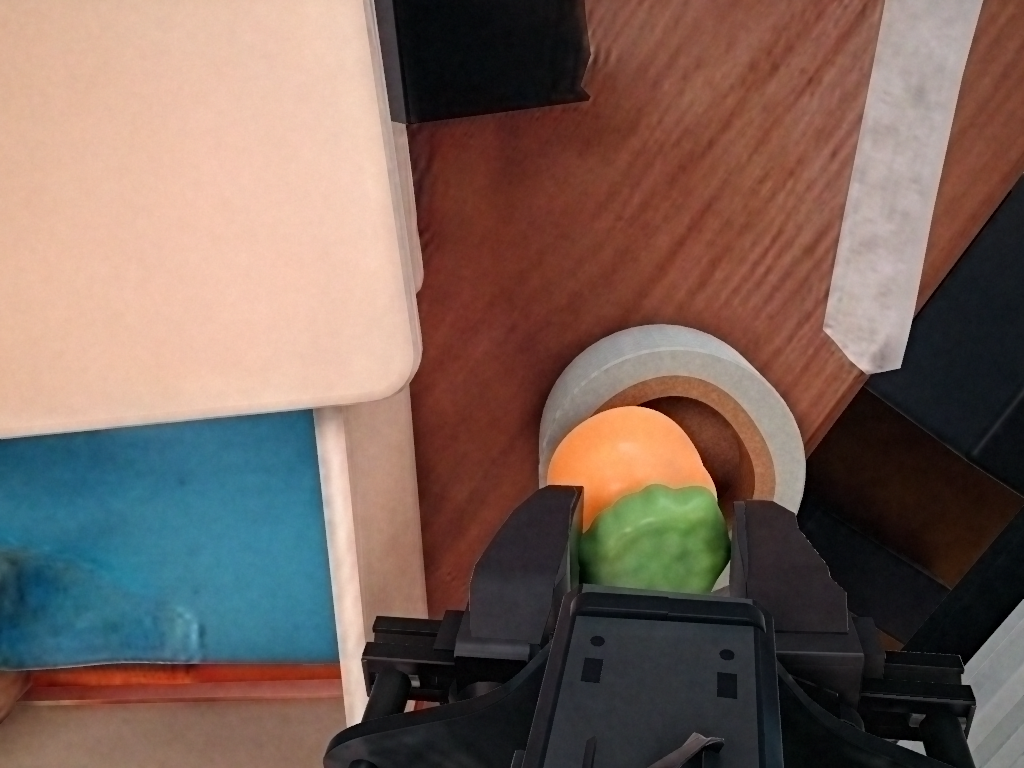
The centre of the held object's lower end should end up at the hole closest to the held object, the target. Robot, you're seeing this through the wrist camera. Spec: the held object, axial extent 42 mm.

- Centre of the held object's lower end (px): [626, 479]
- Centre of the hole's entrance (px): [671, 477]
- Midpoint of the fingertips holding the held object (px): [654, 545]
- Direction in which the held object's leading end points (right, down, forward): [-0.04, -0.34, 0.94]
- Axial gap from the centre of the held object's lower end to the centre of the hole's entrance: 8.3 mm
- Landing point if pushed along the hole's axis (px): [623, 468]
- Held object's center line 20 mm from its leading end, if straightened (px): [634, 509]

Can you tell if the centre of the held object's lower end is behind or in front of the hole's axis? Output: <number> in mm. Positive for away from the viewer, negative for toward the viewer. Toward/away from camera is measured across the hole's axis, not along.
-6.2

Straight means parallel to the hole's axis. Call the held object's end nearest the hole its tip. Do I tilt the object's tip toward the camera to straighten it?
No.

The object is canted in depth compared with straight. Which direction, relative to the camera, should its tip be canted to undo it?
Away from the camera

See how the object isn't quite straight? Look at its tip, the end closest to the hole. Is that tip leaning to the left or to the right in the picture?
Left

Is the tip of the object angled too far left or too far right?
Too far left
